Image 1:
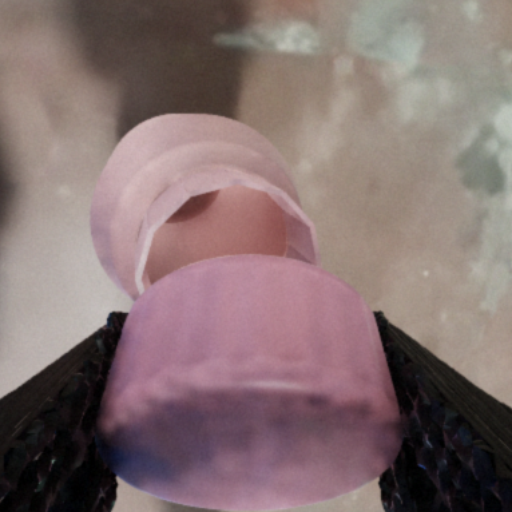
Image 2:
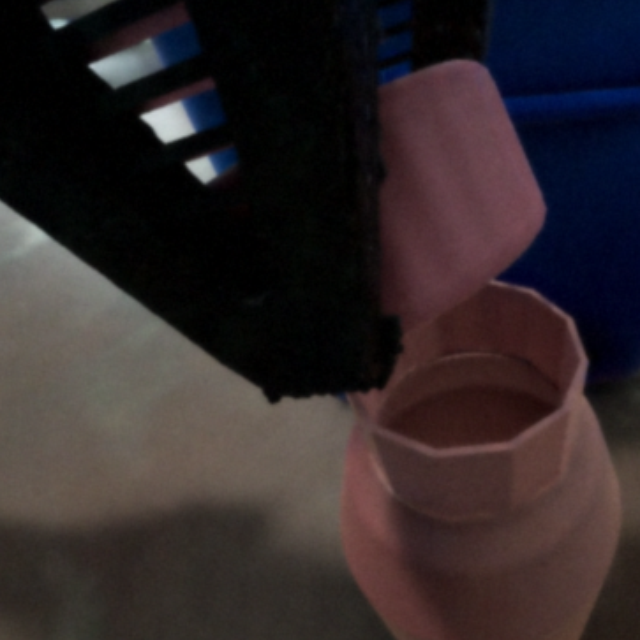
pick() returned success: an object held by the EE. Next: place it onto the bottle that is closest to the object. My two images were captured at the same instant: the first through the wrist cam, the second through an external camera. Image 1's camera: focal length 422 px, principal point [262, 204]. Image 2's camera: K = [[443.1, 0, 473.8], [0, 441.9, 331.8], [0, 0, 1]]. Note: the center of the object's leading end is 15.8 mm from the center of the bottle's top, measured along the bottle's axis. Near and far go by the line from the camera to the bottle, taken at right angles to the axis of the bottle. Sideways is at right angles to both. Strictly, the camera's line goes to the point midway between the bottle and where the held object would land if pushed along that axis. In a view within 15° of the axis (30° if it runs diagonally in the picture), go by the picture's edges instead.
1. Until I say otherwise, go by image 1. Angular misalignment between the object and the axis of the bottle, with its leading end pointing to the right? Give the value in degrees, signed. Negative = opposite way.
24
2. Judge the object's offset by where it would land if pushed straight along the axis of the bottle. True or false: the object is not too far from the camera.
False
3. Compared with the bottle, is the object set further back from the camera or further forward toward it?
Further back
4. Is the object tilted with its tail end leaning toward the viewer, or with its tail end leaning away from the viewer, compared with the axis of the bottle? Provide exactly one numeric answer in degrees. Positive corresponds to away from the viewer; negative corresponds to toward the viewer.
18
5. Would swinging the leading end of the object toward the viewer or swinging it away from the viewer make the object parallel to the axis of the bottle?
Away
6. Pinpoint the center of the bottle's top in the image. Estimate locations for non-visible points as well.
[234, 273]
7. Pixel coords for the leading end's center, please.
[251, 335]
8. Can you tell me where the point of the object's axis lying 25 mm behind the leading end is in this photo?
[250, 458]
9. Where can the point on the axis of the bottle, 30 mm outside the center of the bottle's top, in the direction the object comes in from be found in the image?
[270, 331]
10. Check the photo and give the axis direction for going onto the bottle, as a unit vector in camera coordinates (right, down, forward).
[-0.28, -0.20, 0.94]
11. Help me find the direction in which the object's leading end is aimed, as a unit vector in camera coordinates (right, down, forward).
[-0.01, -0.61, 0.79]
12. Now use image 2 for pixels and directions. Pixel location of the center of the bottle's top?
[463, 350]
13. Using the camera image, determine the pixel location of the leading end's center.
[409, 285]
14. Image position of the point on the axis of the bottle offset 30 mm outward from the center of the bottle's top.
[448, 213]
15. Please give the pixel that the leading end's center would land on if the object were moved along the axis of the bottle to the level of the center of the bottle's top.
[421, 348]
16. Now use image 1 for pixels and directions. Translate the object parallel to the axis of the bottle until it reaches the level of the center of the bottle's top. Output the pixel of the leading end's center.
[235, 304]
